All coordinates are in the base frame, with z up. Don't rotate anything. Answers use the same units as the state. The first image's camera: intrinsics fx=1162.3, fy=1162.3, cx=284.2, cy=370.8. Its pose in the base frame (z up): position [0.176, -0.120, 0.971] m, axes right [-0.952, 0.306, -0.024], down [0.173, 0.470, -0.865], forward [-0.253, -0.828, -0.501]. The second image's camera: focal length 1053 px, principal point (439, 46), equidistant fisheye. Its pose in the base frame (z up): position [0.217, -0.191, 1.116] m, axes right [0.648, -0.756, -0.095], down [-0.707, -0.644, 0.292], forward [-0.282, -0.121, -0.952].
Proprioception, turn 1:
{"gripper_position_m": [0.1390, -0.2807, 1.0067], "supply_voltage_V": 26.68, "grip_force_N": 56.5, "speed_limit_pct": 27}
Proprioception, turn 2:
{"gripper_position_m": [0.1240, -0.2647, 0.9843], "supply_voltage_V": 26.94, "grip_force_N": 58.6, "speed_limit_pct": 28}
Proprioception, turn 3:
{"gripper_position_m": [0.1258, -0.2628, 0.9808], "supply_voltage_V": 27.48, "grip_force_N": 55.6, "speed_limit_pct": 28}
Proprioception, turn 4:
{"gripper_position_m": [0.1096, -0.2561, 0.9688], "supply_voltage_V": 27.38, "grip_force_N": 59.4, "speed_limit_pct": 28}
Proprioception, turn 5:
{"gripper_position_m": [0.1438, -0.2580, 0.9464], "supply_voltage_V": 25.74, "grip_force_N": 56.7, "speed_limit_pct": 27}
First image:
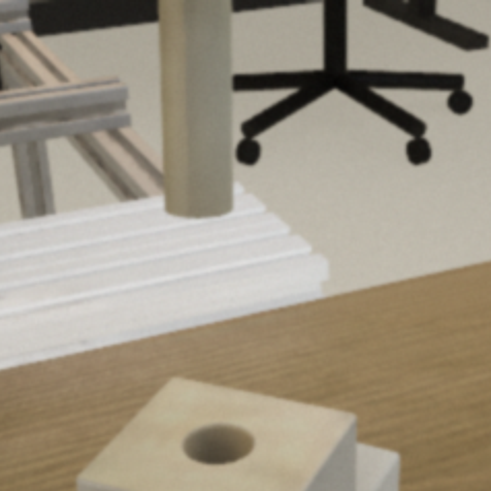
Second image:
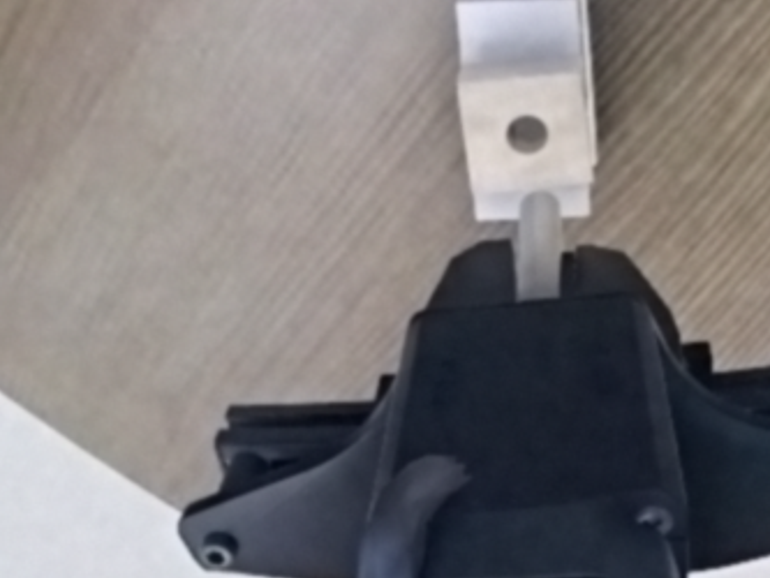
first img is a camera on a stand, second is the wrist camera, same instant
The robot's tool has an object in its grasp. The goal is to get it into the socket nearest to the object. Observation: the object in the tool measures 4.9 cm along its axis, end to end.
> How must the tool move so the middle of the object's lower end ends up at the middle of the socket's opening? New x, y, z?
[0.1443, -0.2531, 0.9138]
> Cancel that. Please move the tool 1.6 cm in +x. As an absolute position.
[0.1598, -0.2580, 0.9464]
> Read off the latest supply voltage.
25.74 V
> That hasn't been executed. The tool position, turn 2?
[0.1240, -0.2647, 0.9843]
